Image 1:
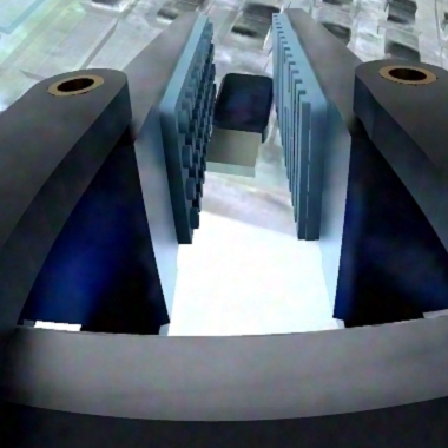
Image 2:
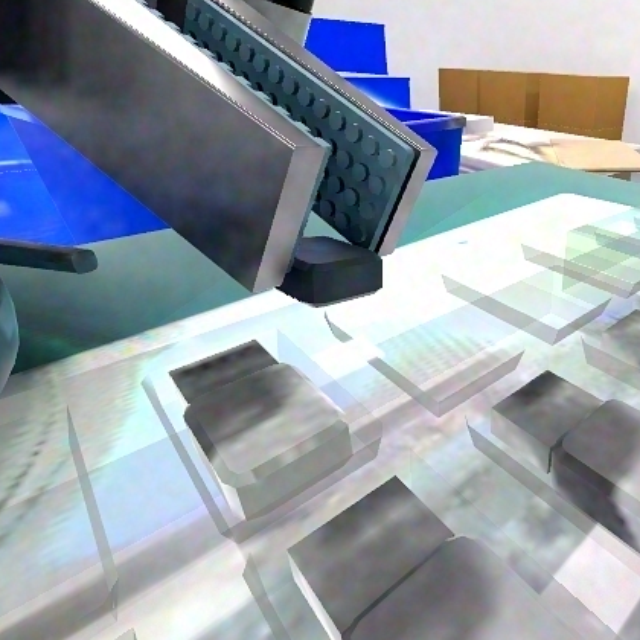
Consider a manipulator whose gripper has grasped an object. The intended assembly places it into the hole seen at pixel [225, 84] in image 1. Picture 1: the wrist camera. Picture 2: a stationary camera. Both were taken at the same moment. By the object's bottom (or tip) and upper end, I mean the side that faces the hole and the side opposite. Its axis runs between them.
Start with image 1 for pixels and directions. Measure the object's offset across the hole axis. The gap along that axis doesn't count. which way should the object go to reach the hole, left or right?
left

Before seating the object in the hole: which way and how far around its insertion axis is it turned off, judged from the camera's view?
counterclockwise 5°

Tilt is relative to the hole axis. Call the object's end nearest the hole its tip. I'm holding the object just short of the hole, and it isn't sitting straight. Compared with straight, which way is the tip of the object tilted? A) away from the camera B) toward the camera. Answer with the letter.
A

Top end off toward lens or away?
toward

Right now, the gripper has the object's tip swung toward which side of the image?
Right

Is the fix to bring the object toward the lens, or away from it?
Away from the lens, 21.8 mm.

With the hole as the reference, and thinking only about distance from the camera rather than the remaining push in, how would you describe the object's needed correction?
Further from the camera

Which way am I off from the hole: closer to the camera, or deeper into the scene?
Closer to the camera.

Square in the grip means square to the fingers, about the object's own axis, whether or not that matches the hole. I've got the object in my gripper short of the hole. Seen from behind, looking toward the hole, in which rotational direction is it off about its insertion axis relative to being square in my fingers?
Clockwise

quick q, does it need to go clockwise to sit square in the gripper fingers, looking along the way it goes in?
no

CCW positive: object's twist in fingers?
-11°
